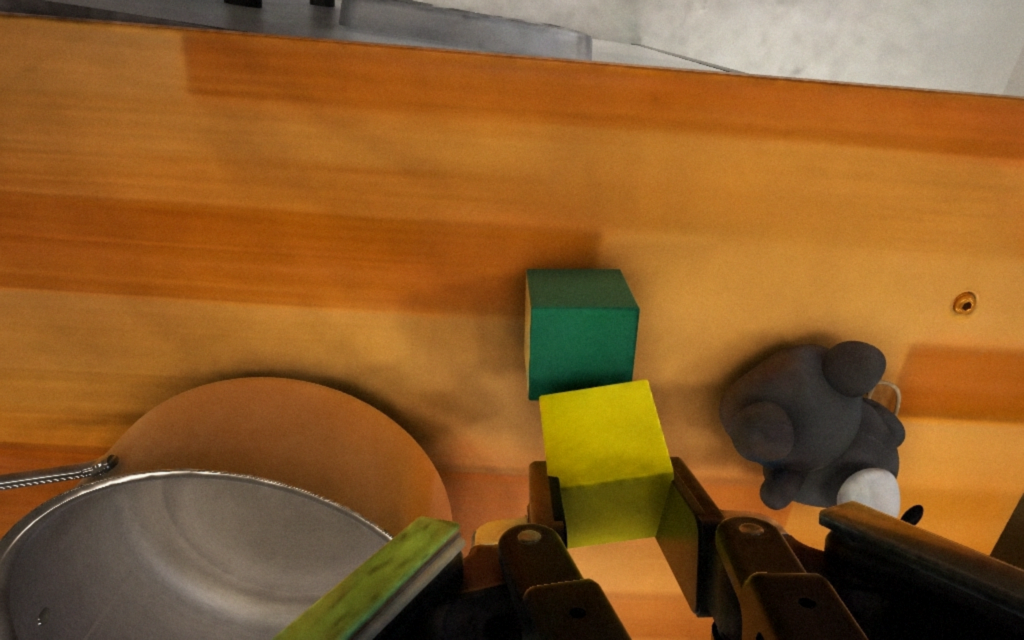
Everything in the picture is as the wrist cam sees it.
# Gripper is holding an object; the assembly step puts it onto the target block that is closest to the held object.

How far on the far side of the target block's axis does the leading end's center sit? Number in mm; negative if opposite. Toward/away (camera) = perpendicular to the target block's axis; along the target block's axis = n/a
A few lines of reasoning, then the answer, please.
Leading end at (597, 420), target block at (582, 356)
Gap along the axis ≈ 5.8 mm
Pushed straight on, it lands at (594, 408)
Its miss has a component of 53.2 px farther from the camera
Scale that way ≈ 3.03 px/mm
Offset = 53.2 / 3.03 = 17.6 mm
Answer: +17.6
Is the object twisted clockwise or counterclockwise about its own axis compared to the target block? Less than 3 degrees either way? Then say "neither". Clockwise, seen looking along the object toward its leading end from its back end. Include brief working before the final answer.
Across its leading end, its midline runs from (545, 427) to (649, 412)
Matched to the target block, that would run from (545, 421) to (648, 418)
So it's rolled about 11° counterclockwise
Answer: Counterclockwise
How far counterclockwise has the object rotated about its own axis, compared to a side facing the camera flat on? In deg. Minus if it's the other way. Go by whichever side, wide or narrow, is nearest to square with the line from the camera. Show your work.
Across its leading end, its midline runs from (545, 427) to (649, 412)
Square to the camera, that would run from (546, 429) to (649, 411)
So it's rolled about 2° clockwise
Answer: -2
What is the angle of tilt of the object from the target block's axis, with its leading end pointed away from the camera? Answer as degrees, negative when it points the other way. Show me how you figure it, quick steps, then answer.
Leading end at (597, 420)
20 mm back along its center line: (609, 481)
If it were straight, that would be at (608, 466)
The difference has a component of 17.2 px farther from the camera
At about 3.11 px/mm, that's 17.2 / 3.11 = 5.5 mm
Its back end leans asin(5.5 / 20) = 16° that way, so its leading end points closer to the camera
Answer: -16
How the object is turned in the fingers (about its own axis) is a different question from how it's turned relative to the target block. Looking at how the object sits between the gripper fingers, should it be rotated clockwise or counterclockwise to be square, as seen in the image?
Clockwise
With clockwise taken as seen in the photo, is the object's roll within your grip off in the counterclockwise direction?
Yes
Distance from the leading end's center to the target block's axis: 17.6 mm
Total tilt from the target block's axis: 16 degrees
